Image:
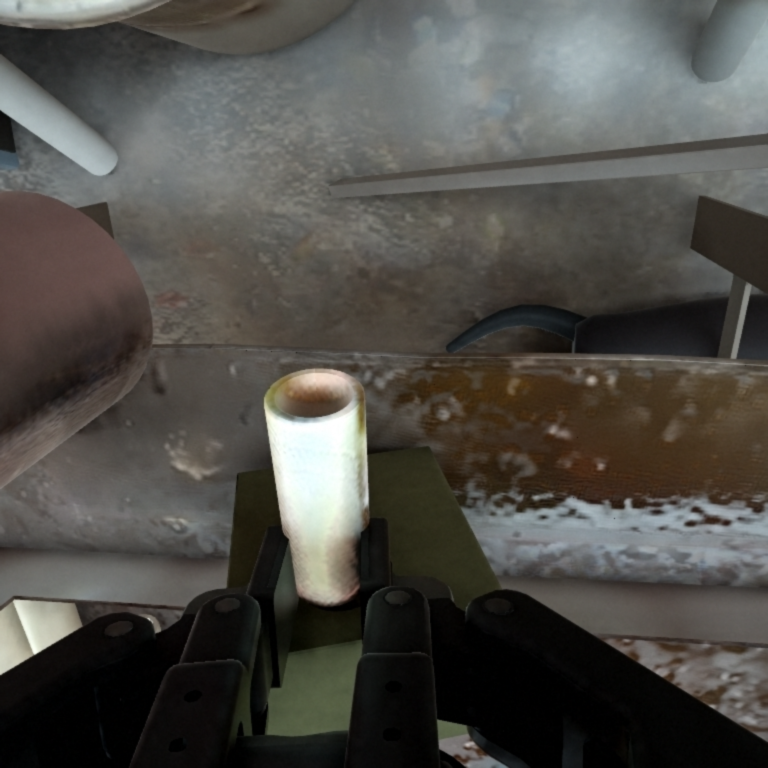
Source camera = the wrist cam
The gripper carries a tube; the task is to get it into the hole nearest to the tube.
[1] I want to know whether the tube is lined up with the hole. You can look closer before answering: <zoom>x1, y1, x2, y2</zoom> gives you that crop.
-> <zoom>210, 270, 630, 690</zoom>
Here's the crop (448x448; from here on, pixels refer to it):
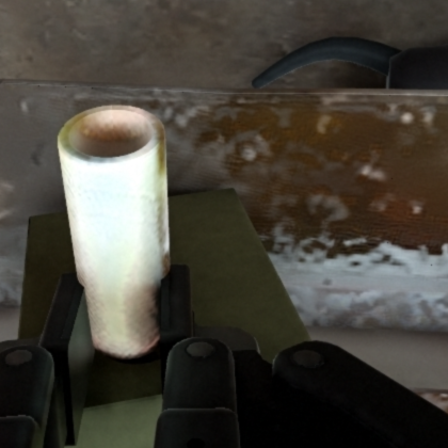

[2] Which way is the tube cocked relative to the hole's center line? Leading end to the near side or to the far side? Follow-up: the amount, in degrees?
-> 11° to the far side

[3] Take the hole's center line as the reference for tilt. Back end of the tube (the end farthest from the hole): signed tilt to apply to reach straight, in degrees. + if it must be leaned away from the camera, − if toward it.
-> 11°

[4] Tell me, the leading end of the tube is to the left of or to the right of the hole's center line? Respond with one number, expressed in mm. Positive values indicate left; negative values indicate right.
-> 2.9

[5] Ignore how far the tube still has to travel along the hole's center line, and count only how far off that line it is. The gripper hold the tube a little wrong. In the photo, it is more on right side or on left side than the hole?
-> Left side

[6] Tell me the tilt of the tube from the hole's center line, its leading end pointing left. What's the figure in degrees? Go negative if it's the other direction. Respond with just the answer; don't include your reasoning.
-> 1

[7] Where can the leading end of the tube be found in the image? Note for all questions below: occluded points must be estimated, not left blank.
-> (128, 323)

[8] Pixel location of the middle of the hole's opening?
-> (141, 330)

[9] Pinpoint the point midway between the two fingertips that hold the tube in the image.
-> (127, 305)

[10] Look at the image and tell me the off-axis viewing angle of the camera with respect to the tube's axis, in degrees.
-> 40

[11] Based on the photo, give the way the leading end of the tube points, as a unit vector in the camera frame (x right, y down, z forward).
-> [0.01, 0.83, 0.55]

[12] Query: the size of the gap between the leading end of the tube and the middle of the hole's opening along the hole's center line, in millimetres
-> 3.0

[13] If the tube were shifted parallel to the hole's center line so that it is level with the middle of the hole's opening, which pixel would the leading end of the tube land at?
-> (129, 332)

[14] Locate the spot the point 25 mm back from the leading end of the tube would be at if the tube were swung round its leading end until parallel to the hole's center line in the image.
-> (118, 240)
